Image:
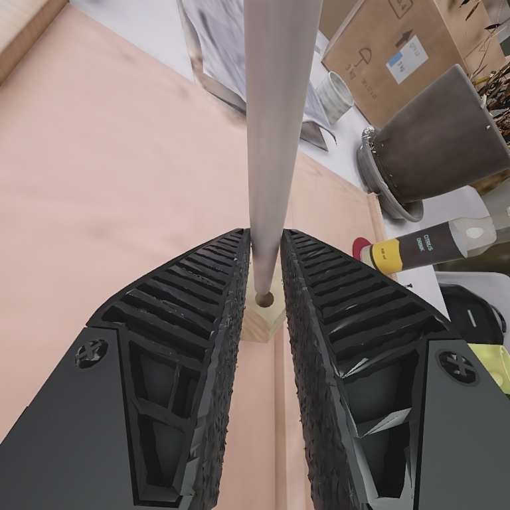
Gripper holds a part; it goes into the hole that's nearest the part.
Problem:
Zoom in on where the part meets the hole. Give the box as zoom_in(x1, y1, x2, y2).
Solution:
zoom_in(210, 240, 310, 340)
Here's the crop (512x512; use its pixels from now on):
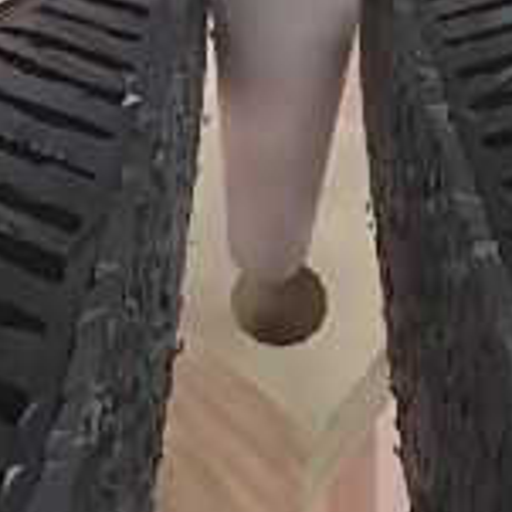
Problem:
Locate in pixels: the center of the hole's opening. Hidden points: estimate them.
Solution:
(279, 300)
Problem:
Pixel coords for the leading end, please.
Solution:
(267, 261)
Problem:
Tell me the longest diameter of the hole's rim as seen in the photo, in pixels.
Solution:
97 px
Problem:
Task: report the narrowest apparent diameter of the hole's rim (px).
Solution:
89 px
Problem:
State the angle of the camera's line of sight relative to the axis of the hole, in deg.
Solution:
25°
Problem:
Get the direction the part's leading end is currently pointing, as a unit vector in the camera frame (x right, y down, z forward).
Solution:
[0.00, 0.60, 0.80]
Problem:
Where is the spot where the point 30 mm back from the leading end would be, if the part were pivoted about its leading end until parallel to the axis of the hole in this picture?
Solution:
(279, 103)
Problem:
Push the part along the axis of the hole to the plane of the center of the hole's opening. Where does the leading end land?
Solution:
(262, 312)
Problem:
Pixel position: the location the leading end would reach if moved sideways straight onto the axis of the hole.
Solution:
(285, 248)
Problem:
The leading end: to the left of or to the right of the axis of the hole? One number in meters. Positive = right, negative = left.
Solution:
-0.0019
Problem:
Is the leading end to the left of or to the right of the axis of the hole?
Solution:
Left
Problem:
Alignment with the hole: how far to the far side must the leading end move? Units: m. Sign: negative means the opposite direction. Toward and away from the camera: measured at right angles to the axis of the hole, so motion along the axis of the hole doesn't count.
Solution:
0.0018
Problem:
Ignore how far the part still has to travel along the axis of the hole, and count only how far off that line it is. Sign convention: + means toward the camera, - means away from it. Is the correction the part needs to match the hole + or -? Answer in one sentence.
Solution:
The correction is -.
